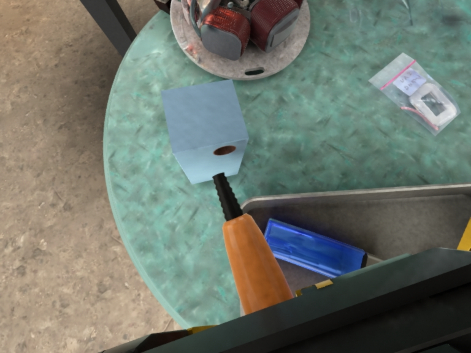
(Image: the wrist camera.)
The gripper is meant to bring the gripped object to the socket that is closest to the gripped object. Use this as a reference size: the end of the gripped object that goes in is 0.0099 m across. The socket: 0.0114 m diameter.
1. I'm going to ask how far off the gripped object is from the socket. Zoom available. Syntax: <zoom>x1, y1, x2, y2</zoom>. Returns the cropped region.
<zoom>160, 110, 280, 230</zoom>
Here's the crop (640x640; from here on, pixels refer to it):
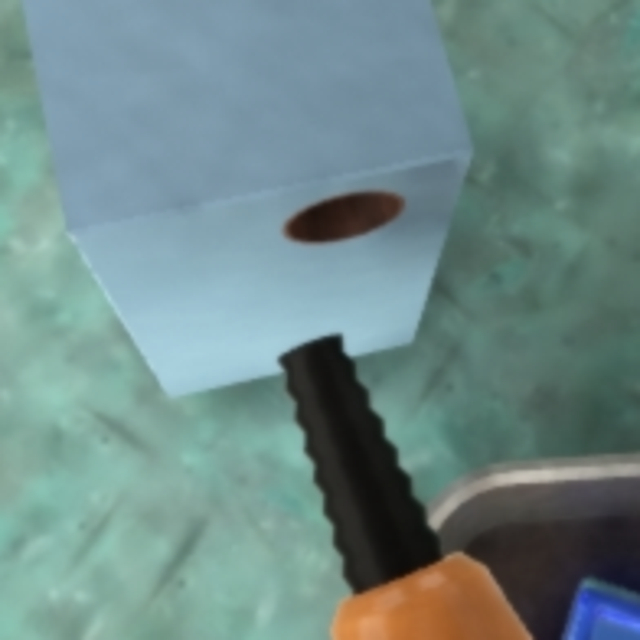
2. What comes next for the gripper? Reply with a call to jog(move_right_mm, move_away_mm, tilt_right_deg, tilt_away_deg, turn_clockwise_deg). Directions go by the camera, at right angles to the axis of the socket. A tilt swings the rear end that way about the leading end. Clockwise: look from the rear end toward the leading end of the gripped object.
jog(6.3, 2.0, -7, -4, 0)
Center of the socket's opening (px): (344, 218)
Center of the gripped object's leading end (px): (308, 343)
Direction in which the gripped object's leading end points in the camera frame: [-0.37, -0.92, 0.15]
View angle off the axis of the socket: 69.3 deg
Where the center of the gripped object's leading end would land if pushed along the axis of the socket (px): (279, 226)
